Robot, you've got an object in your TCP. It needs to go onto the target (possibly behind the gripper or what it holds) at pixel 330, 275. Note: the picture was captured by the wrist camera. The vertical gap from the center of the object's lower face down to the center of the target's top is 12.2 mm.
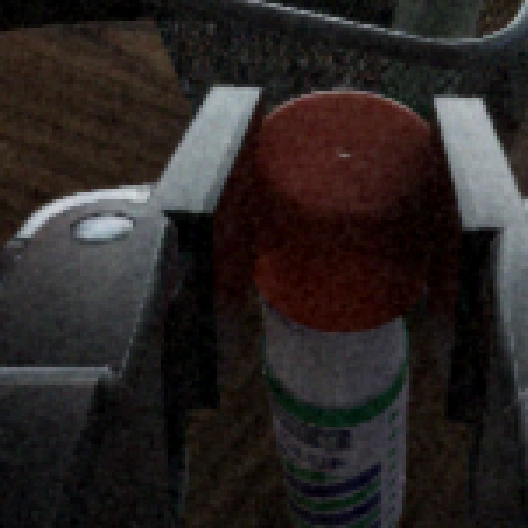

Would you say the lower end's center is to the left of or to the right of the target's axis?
Right
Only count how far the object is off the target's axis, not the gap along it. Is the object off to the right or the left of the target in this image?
The right
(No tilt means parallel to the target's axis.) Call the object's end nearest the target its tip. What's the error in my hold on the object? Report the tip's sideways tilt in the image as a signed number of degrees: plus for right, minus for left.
-3°
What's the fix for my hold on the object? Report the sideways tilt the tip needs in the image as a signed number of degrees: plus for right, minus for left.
3°
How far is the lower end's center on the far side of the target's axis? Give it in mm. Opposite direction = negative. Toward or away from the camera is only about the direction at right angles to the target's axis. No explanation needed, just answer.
-5.7
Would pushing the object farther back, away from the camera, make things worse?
No
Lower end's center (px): (340, 255)
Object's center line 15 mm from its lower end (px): (343, 184)
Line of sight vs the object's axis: 38 deg
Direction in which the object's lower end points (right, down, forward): [-0.02, 0.76, 0.65]
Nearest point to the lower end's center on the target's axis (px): (327, 226)
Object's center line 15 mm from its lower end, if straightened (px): (336, 184)
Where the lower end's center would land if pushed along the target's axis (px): (343, 304)
